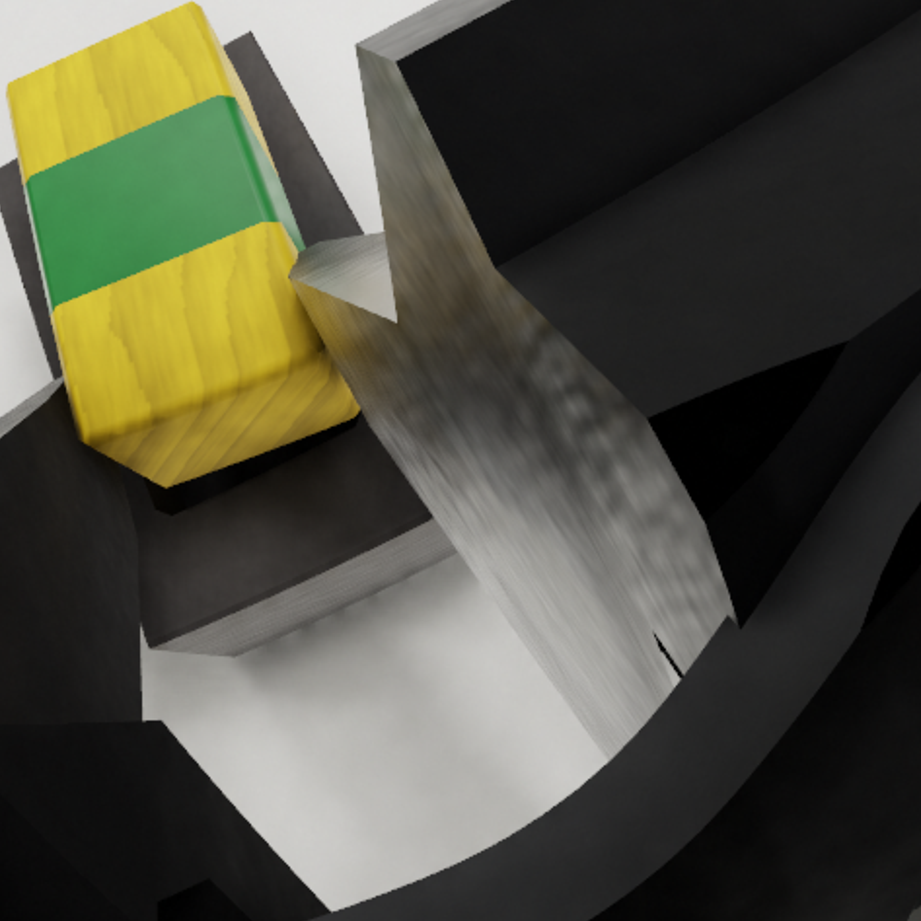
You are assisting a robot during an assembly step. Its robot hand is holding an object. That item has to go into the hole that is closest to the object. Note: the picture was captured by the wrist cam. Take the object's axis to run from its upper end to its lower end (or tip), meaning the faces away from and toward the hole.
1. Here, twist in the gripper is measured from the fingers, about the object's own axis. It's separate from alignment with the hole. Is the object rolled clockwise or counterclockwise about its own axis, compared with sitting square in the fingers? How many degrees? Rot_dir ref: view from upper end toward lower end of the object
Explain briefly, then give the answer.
Across its lower end, its midline runs from [111, 317] to [303, 240]
Square in the fingers, that would run from [114, 326] to [299, 231]
So it's rolled about 6° clockwise
So: 6° clockwise
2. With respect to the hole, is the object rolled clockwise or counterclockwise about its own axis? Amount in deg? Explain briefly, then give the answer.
Across its lower end, its midline runs from [111, 317] to [303, 240]
Matched to the hole, that would run from [114, 326] to [299, 231]
So it's rolled about 6° clockwise
So: 6° clockwise
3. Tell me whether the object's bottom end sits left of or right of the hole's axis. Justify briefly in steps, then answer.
Lower end at [206, 280], hole at [188, 300]
Gap along the axis ≈ 1.2 mm
Pushed straight in, it lands at [209, 283]
Its miss has a component of 20.9 px right
Scale that way ≈ 7.94 px/mm
Offset = 20.9 / 7.94 = 2.6 mm
So: Right
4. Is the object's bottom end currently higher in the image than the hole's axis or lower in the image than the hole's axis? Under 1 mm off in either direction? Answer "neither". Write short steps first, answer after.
Lower end at [206, 280], hole at [188, 300]
Gap along the axis ≈ 1.2 mm
Pushed straight in, it lands at [209, 283]
Its miss has a component of 14.6 px up in the image
Scale that way ≈ 7.7 px/mm
Offset = 14.6 / 7.7 = 1.9 mm
So: Higher
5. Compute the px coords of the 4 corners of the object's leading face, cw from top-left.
[74, 166], [247, 92], [369, 416], [158, 494]
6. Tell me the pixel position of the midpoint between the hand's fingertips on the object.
[208, 353]
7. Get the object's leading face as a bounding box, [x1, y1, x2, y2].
[74, 92, 369, 494]
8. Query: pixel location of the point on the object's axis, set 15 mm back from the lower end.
[162, 227]
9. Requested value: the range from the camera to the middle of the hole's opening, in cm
12.2 cm
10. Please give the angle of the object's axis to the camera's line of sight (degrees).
29
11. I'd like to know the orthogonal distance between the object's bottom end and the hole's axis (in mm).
3.2
